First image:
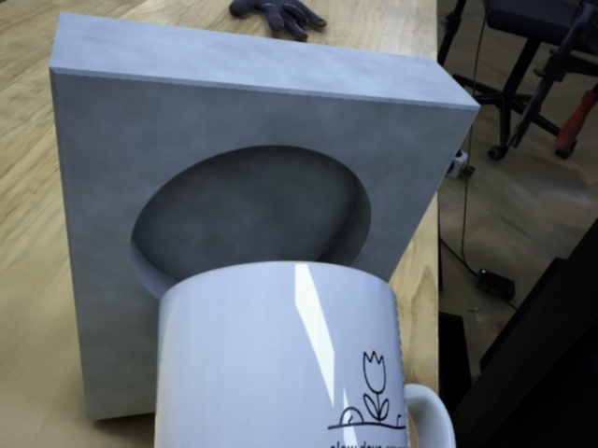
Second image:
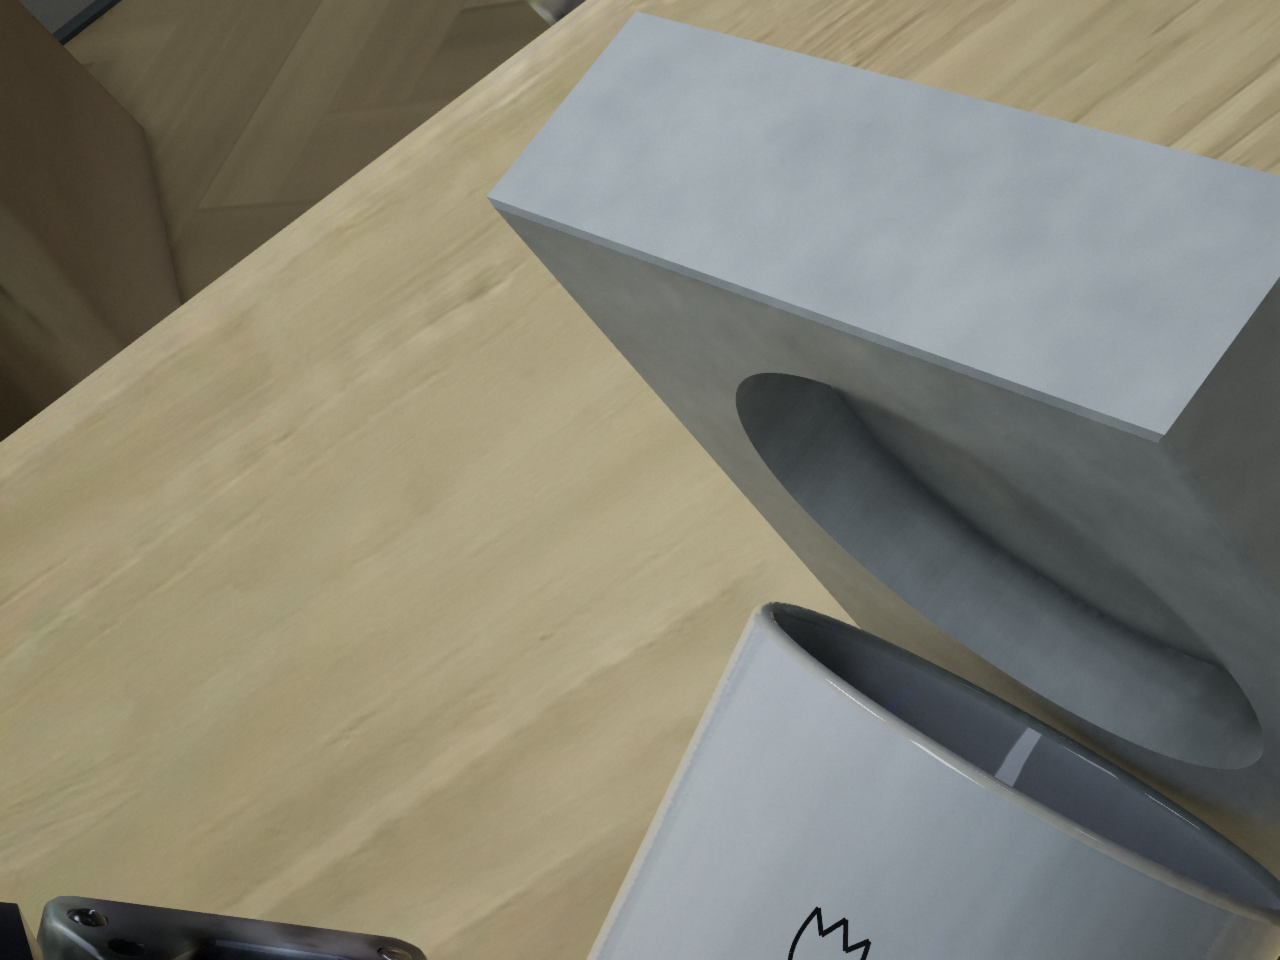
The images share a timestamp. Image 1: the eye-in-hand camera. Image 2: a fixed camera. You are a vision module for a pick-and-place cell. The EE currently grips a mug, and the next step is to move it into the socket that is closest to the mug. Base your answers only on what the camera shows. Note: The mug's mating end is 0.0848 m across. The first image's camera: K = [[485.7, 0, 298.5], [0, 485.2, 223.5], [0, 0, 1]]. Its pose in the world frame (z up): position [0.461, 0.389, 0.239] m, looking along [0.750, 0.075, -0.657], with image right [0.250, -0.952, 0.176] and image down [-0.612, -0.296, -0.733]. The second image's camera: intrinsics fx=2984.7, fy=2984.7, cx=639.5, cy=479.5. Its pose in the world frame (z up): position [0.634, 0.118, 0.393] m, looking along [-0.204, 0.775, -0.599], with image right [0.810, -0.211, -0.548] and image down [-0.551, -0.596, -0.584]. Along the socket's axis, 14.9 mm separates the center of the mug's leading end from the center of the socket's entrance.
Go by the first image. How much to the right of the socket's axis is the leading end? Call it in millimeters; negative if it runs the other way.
+1.3
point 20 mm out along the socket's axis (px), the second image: (906, 691)
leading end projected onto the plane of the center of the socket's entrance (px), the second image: (1091, 664)

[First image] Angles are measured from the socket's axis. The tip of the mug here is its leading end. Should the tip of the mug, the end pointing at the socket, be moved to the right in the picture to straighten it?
No

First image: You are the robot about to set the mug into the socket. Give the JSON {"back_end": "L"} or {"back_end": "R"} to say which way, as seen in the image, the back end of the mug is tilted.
{"back_end": "L"}
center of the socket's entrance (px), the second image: (991, 575)
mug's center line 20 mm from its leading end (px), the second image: (958, 877)
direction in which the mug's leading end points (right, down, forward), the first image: [-0.05, -0.87, 0.49]
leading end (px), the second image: (1029, 750)
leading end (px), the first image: (279, 307)
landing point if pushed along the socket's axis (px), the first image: (270, 277)

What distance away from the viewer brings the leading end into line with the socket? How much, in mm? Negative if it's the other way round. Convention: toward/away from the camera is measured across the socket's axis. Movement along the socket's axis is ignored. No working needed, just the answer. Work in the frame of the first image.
-19.6

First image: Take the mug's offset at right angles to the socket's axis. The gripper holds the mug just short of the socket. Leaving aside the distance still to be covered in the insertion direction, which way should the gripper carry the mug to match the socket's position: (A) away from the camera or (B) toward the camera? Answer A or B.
B
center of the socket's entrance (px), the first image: (257, 245)
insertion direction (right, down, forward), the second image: [0.60, -0.77, 0.21]
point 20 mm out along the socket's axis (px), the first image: (269, 288)
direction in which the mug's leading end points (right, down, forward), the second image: [0.48, -0.87, -0.10]

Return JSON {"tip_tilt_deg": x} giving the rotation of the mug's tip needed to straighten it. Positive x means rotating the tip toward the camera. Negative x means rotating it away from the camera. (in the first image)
{"tip_tilt_deg": -15}

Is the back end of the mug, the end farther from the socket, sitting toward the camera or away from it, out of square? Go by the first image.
Away from it
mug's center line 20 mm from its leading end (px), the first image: (280, 363)

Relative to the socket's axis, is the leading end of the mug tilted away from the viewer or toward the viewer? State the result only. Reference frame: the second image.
toward
